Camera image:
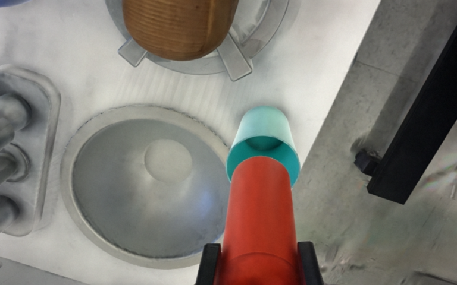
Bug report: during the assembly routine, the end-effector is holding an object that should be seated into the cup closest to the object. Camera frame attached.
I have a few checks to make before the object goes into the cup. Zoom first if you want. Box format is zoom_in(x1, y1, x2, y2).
zoom_in(140, 55, 370, 285)
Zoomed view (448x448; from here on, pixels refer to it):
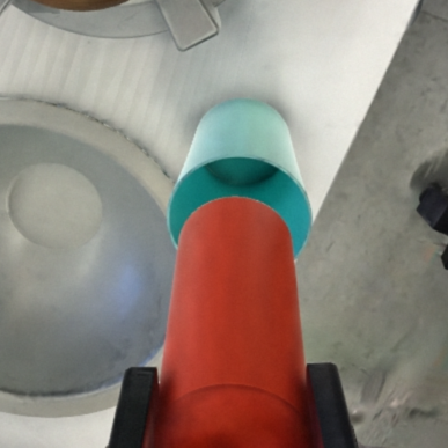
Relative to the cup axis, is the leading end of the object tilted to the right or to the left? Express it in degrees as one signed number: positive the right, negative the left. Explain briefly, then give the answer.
Leading end at [235, 244]
50 mm back along its center line: [233, 349]
If it were straight, that would be at [230, 344]
The difference has a component of 3.8 px to the right
At about 4.02 px/mm, that's 3.8 / 4.02 = 0.9 mm
Its back end leans asin(0.9 / 50) = 1° that way, so its leading end points to the left
Final answer: -1
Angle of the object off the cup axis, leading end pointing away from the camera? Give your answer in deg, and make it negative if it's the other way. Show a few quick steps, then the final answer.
If it were straight, the object would be seen about 30° from end-on
It's seen about 32° from end-on
Its back end leans 32 - 30 = 2° further from the camera, so its leading end points nearer to the camera
Final answer: -2
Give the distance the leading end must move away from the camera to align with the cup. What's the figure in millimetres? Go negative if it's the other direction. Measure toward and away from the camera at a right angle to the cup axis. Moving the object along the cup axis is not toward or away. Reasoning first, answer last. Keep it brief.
Leading end at [235, 244], cup at [238, 220]
Gap along the axis ≈ 28.1 mm
Pushed straight in, it lands at [237, 201]
Its miss has a component of 19.0 px nearer to the camera
Scale that way ≈ 2.65 px/mm
Offset = 19.0 / 2.65 = 7.2 mm
Final answer: +7.2
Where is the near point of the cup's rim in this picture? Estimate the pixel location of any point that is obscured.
[241, 157]
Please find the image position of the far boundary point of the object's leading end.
[232, 290]
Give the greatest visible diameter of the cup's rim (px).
140 px
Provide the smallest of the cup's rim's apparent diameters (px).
122 px
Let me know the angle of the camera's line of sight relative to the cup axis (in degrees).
29°
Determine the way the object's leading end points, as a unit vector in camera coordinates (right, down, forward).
[0.07, -0.45, 0.89]
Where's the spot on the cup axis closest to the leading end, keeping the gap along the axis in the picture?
[236, 264]
